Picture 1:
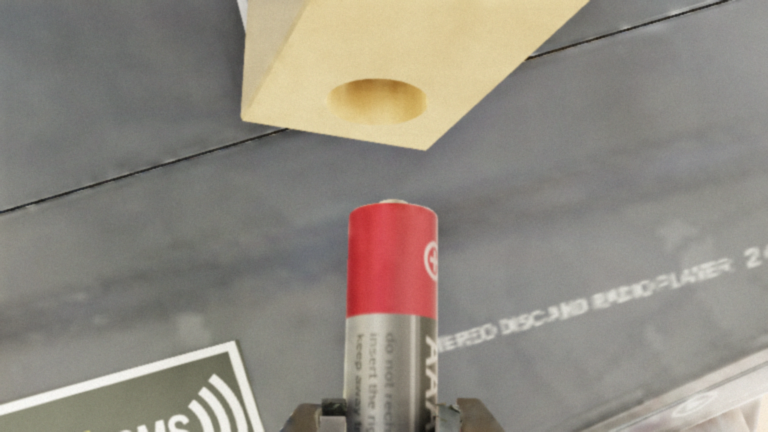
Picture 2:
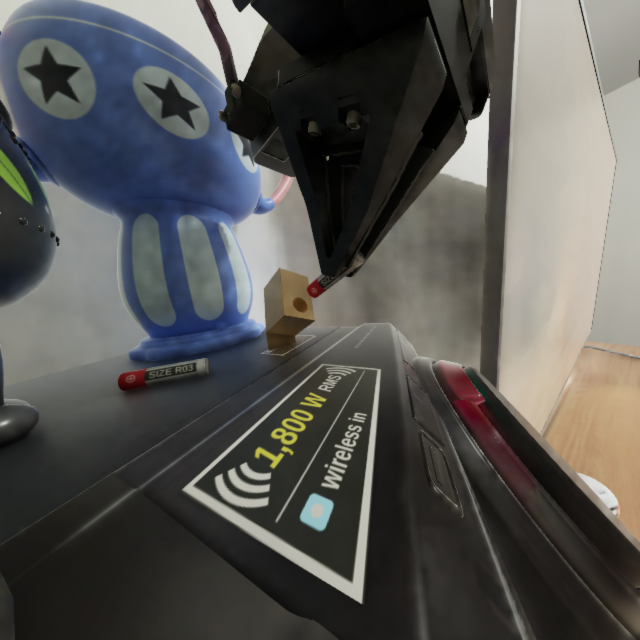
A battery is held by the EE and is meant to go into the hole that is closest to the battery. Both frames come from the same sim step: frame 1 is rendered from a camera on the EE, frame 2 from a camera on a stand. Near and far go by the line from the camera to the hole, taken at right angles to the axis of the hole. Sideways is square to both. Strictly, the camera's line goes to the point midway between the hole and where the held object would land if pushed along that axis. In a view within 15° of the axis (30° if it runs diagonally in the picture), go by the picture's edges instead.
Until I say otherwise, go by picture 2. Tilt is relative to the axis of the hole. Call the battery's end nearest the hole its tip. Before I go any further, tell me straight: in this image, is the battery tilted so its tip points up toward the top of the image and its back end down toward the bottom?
Yes

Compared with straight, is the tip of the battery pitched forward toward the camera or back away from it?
The tip is pitched back away from the camera.

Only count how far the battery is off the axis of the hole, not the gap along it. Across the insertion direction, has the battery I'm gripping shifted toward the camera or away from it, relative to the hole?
It has shifted away from the camera.

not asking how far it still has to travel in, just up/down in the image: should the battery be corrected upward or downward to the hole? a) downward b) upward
a

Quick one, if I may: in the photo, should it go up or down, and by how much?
Down, 1.0 mm
